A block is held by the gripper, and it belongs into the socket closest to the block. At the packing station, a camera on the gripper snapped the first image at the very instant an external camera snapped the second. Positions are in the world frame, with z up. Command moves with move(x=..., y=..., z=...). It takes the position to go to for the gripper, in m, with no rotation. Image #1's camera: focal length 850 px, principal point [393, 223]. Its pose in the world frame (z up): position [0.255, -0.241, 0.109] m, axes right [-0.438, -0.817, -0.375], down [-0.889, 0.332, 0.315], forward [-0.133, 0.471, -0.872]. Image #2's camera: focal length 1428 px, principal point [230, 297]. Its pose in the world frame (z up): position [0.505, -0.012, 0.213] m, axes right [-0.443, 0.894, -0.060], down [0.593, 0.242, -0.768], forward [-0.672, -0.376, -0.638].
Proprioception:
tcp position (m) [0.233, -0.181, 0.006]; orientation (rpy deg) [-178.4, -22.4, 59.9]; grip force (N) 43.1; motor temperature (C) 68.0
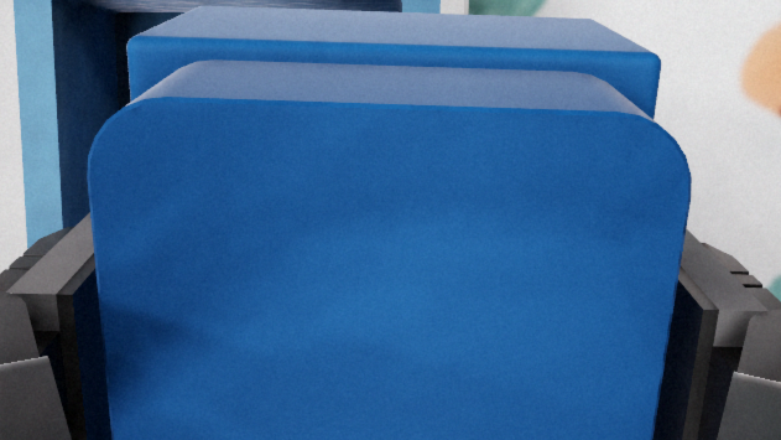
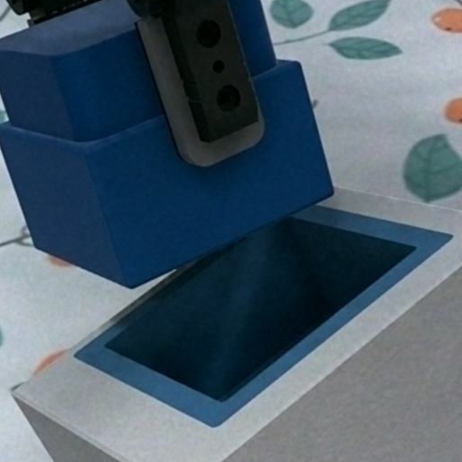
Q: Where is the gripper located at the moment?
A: [0.233, -0.181, 0.006]

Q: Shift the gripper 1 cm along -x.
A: move(x=0.223, y=-0.181, z=0.006)

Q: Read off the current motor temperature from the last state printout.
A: 68.0 C
